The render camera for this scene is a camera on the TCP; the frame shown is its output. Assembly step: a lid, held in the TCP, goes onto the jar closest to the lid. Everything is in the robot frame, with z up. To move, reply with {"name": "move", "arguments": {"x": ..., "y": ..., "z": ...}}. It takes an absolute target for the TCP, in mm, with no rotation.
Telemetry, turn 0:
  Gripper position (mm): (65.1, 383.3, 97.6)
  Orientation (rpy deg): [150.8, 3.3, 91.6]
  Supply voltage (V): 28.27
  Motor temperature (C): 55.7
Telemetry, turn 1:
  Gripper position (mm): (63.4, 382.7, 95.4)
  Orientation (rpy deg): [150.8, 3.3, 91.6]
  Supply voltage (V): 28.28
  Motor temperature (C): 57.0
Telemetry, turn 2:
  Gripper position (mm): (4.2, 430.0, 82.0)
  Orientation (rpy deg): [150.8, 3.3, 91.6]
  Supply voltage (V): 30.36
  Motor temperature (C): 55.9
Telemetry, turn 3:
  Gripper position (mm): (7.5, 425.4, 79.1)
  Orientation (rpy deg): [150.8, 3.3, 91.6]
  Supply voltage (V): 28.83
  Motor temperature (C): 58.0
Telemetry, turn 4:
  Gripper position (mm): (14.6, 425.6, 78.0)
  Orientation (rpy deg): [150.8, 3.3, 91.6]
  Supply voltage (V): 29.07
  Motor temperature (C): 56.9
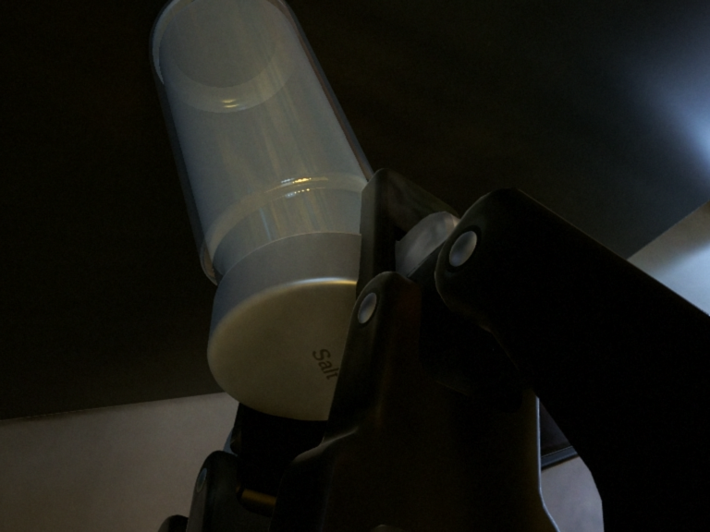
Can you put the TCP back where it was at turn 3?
{"name": "move", "arguments": {"x": 7.5, "y": 425.4, "z": 79.1}}
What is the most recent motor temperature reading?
56.9 C
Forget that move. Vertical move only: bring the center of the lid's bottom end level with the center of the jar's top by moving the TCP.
{"name": "move", "arguments": {"x": 14.6, "y": 425.6, "z": 61.8}}
